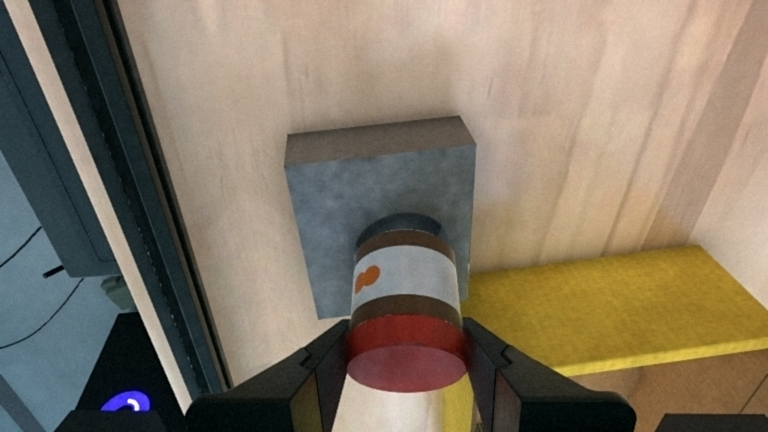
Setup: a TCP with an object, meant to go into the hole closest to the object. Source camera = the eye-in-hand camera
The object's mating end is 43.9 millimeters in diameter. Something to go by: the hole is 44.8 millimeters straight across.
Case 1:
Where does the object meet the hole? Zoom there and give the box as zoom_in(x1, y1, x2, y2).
zoom_in(230, 140, 470, 380)
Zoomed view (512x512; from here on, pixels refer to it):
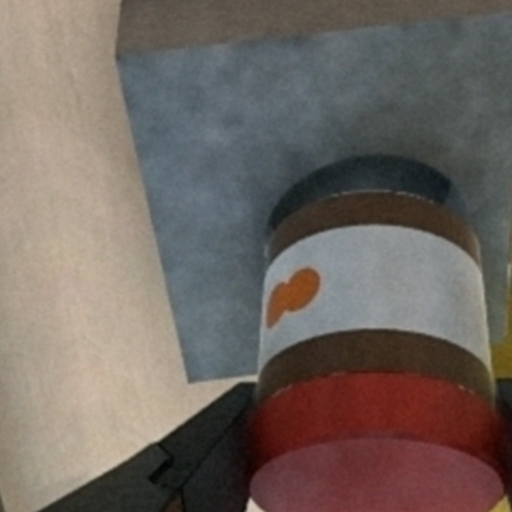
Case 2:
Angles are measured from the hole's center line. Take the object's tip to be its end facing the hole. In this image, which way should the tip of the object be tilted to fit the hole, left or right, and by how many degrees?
Left, 10 degrees
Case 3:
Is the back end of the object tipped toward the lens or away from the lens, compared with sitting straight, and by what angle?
Away from the lens, 12°
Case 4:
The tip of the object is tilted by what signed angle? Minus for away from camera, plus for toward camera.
+12°
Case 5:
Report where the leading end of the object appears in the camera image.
x=372, y=250
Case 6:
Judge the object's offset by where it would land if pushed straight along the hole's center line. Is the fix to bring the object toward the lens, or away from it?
Away from the lens, 3.3 mm.
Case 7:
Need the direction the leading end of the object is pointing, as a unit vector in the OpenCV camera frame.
[0.02, -0.76, 0.65]
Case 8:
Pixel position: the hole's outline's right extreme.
x=468, y=215
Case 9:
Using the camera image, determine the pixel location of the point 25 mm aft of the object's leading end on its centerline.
x=374, y=356
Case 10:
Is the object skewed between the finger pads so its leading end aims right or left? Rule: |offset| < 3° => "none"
none
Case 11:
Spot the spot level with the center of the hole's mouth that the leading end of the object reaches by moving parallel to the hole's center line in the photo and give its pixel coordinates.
x=367, y=226
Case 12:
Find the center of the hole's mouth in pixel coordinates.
x=367, y=238
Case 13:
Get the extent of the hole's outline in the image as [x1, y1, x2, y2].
[264, 154, 469, 312]
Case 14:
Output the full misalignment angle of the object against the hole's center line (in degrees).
15
